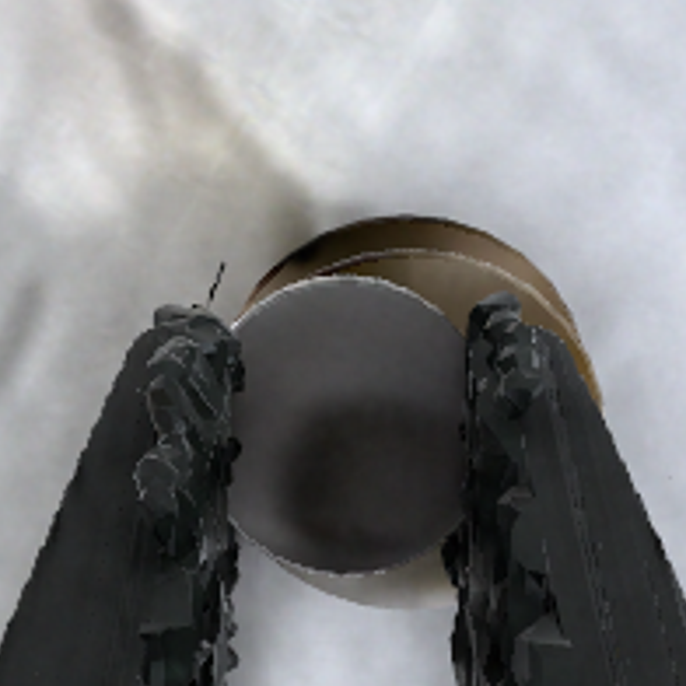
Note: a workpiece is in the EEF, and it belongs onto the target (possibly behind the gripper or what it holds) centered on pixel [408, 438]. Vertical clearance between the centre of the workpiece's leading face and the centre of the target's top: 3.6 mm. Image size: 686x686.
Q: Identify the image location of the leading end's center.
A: (343, 419)
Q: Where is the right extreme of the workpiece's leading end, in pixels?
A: (489, 408)
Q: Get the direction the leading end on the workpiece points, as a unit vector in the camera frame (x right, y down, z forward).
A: [0.08, -0.08, 0.99]
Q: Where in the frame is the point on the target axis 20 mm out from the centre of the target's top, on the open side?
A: (426, 595)
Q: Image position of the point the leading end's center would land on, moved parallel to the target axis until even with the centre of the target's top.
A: (342, 396)
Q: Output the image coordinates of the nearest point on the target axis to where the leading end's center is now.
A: (410, 462)
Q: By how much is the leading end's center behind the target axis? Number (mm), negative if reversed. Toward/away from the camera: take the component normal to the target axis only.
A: -3.0
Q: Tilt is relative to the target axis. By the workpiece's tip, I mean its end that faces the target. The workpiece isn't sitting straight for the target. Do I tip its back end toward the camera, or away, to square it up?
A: Away
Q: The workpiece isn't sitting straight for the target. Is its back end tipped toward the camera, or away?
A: Toward
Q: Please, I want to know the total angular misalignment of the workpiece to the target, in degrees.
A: 14°
